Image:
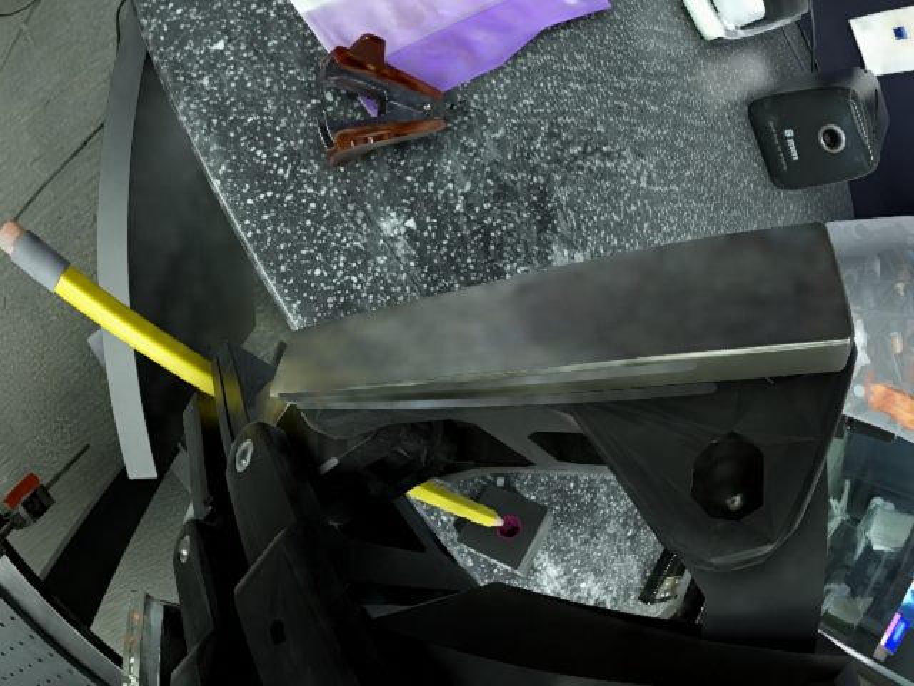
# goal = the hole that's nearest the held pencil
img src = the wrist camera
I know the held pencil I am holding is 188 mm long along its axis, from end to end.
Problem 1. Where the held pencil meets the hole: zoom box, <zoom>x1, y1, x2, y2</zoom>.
<zoom>420, 460, 570, 610</zoom>
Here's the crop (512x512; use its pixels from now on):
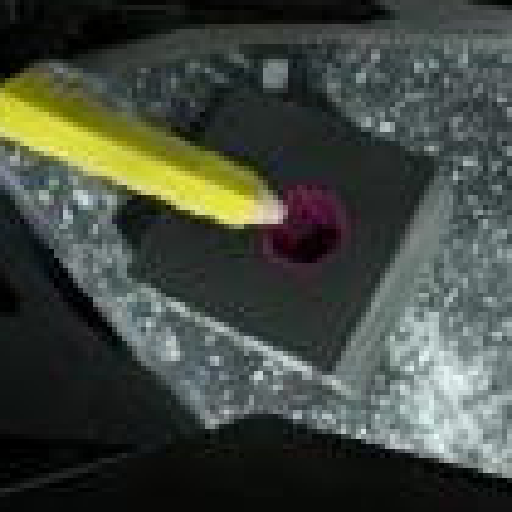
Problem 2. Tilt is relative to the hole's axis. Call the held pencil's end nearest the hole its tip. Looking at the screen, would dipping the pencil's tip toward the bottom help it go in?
No
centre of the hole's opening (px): (304, 229)
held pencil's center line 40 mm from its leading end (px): (80, 131)
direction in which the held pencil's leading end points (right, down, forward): [0.62, 0.52, 0.59]
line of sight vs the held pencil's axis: 35°
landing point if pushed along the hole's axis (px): (301, 228)
